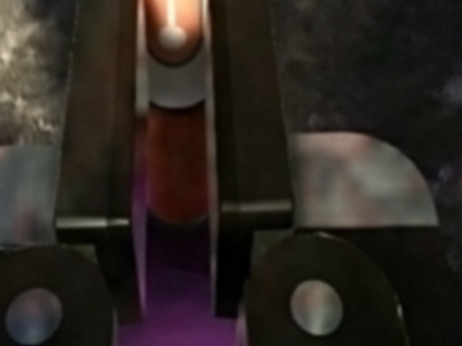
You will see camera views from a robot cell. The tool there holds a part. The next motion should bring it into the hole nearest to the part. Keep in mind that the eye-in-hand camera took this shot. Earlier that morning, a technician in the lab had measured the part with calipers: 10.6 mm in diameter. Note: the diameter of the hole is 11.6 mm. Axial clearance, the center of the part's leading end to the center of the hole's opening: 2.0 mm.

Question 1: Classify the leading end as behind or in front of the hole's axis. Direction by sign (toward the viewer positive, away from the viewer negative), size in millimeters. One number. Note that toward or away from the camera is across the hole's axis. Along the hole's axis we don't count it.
1.6

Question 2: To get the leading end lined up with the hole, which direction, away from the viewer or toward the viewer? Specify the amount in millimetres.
1.6 mm away

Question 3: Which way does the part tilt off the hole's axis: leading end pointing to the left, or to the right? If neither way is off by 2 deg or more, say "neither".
Right

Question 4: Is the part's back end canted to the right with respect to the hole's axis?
No
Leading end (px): [180, 195]
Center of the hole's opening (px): [175, 192]
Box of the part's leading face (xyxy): [146, 167, 214, 225]
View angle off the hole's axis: 35 deg
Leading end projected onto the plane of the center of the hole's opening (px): [178, 203]
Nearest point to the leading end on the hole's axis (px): [177, 184]
